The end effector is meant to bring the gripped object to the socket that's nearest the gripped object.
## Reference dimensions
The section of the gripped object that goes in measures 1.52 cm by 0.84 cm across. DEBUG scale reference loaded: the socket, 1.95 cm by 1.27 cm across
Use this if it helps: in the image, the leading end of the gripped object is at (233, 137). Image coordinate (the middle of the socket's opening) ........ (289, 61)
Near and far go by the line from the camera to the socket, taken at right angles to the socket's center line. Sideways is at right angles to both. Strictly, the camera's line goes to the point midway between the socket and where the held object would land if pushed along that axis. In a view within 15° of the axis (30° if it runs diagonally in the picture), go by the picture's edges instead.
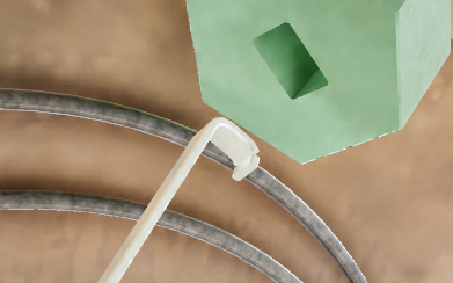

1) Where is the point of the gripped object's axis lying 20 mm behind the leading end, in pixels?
(198, 194)

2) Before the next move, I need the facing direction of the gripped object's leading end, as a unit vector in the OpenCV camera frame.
[0.48, -0.69, 0.55]

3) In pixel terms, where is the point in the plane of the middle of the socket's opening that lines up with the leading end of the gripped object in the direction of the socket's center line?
(289, 69)

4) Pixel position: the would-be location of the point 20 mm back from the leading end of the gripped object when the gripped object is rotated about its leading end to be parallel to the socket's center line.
(193, 186)

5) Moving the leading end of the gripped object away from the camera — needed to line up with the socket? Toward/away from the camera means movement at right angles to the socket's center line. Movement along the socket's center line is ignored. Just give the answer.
No

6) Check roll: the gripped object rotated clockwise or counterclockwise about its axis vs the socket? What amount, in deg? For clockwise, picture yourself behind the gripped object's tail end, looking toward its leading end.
13 degrees counterclockwise

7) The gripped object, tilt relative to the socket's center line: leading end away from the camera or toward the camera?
Toward

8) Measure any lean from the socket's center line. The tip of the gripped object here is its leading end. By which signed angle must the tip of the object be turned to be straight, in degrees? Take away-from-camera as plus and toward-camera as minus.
+3°
